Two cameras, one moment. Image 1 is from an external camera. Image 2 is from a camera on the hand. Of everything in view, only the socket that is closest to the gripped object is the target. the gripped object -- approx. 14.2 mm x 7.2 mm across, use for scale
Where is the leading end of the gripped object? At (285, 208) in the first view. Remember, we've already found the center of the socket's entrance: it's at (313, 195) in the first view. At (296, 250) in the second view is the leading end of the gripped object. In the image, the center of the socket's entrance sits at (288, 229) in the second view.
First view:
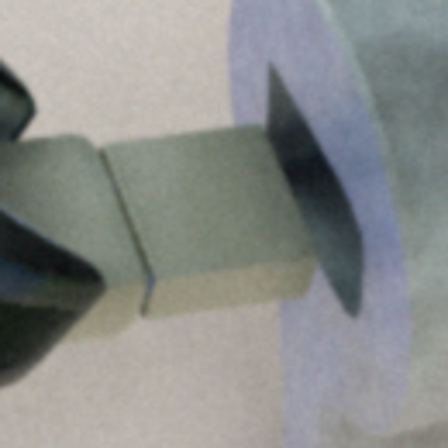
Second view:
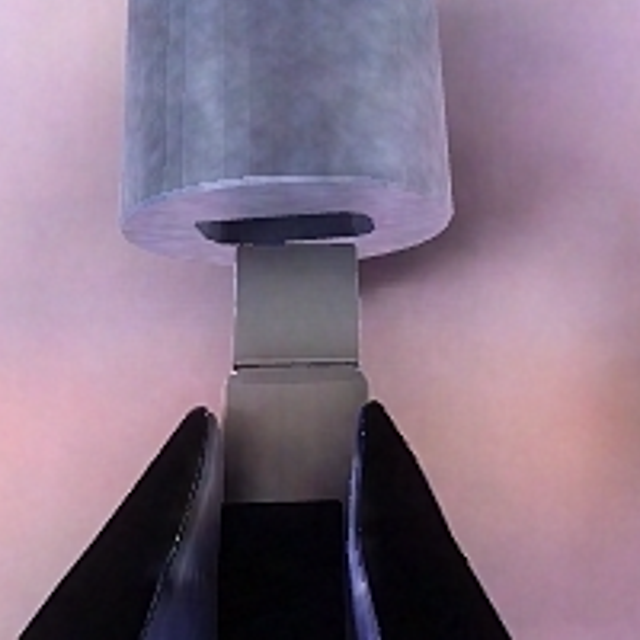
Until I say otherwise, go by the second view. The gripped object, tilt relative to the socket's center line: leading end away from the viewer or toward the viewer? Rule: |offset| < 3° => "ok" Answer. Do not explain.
Away
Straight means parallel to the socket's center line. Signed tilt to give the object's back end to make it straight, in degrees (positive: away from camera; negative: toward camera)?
+8°
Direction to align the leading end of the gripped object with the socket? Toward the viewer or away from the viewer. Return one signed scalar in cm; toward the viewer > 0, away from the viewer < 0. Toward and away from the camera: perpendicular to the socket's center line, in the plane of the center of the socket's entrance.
-0.04
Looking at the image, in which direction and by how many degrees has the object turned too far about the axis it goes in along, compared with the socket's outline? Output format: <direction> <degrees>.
clockwise 8
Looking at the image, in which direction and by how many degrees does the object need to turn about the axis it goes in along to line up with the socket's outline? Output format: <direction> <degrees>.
counterclockwise 8
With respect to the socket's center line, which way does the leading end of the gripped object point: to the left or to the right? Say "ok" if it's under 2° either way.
ok
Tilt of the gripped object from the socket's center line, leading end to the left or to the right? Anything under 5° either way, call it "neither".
neither
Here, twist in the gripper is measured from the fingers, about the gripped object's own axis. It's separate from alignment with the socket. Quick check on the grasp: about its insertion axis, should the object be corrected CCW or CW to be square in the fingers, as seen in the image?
CCW
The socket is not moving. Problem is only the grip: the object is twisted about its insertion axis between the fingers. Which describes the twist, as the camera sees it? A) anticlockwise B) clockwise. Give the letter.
B
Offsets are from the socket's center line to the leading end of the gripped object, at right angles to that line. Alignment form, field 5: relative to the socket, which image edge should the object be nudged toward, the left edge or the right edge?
Left edge
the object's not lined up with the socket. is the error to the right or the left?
to the right
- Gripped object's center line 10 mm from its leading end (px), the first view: (147, 227)
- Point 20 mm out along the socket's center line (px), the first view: (33, 265)
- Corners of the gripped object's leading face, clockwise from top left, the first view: (263, 119), (324, 256), (308, 299), (249, 163)
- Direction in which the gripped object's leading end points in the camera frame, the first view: [0.94, -0.10, 0.33]
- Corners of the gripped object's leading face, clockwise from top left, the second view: (235, 243), (357, 241), (355, 258), (237, 260)
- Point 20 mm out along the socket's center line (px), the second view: (292, 438)
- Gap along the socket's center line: 0.23 cm
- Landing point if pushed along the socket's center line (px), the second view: (296, 227)
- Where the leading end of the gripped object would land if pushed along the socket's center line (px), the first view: (318, 200)
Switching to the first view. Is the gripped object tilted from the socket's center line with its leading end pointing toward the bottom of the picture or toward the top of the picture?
Down
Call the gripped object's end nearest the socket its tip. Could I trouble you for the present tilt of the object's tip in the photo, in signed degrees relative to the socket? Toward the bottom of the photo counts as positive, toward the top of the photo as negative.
+6°
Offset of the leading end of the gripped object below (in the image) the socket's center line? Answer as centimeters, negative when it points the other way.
0.04
